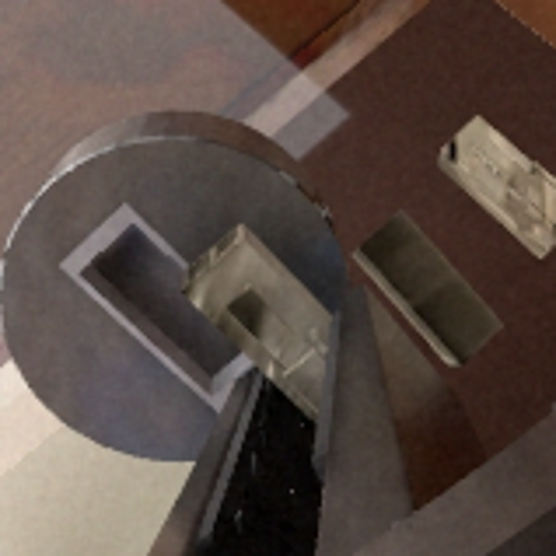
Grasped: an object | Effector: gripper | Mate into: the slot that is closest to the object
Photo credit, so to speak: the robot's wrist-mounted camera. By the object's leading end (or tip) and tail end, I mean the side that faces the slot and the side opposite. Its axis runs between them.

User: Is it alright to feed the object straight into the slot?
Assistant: No. Shift the object 15.5 mm left and 3.7 mm away from the camera. Then guide it straight in.
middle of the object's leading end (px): (280, 315)
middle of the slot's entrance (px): (173, 313)
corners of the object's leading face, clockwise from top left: (183, 270), (242, 220), (371, 356), (314, 400)
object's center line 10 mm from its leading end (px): (284, 347)
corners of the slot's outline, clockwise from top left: (78, 273), (133, 221), (267, 351), (211, 397)
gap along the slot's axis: 9.8 mm
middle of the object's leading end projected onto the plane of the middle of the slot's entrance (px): (275, 288)
